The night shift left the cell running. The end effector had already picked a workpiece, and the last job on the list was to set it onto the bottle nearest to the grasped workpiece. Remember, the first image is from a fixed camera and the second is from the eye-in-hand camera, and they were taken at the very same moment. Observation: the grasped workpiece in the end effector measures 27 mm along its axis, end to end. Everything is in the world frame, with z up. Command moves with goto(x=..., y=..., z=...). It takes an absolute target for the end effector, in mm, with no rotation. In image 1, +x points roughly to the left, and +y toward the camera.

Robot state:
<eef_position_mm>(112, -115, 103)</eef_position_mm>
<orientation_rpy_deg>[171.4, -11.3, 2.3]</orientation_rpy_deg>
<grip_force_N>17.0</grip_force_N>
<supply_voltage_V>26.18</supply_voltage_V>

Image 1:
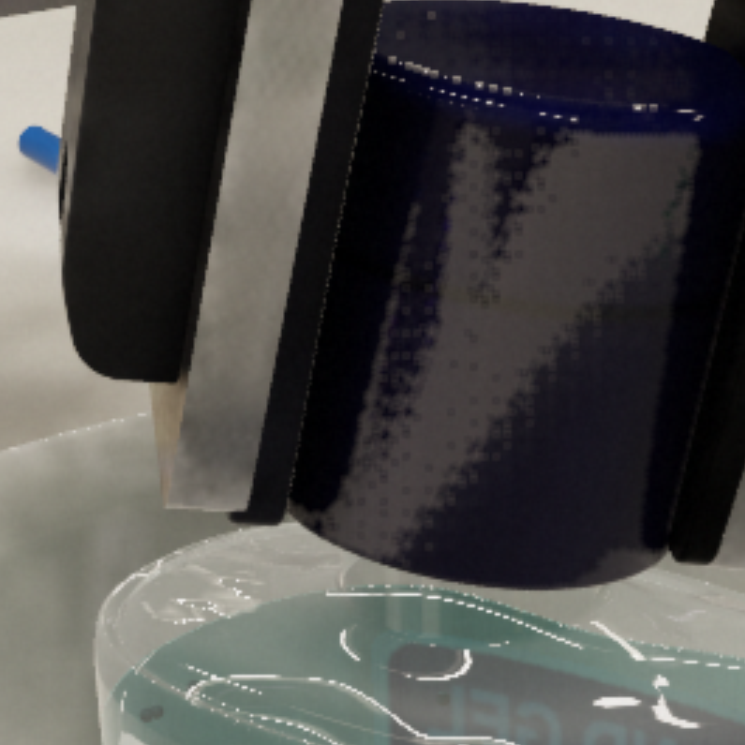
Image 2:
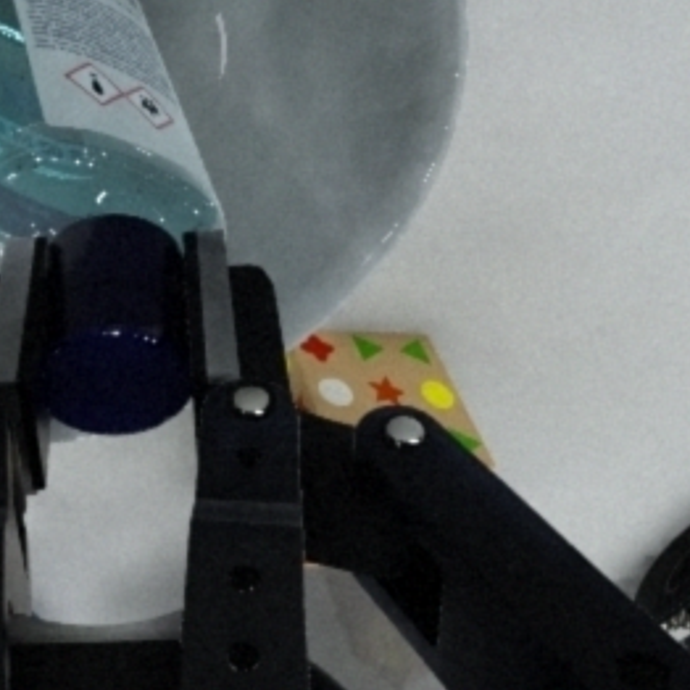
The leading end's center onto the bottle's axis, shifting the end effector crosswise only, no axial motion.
goto(x=112, y=-115, z=103)

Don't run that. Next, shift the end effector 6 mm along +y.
goto(x=112, y=-109, z=103)
